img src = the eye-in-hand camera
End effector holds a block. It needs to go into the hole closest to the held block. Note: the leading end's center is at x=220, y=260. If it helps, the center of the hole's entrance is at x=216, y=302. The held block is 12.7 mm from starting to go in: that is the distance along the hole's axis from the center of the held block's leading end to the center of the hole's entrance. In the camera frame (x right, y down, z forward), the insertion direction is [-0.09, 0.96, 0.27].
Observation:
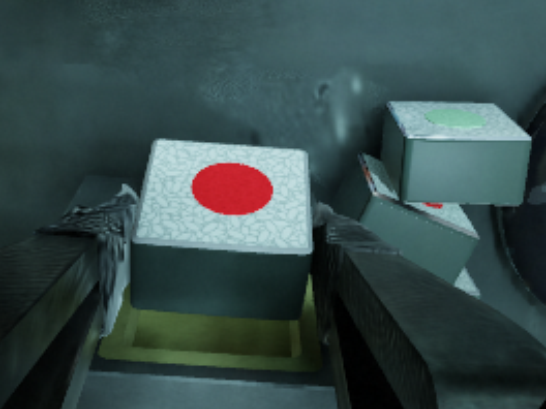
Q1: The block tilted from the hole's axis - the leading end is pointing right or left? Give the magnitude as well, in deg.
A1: 1 deg left

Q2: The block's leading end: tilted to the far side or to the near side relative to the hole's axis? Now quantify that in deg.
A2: 14 deg to the far side

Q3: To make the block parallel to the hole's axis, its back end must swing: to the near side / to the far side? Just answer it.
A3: far side

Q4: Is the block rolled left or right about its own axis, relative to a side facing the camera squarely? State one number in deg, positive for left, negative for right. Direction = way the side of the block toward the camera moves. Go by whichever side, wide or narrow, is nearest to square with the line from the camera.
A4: -1

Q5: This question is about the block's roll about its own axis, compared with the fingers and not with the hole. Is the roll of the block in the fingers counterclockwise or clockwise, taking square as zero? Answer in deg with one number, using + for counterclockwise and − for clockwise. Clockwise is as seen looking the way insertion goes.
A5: 0
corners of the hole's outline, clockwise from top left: x=145, y=256, x=292, y=267, x=304, y=359, x=120, y=346
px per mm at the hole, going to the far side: 2.3
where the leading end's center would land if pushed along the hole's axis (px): x=217, y=306
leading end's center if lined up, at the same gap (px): x=220, y=256
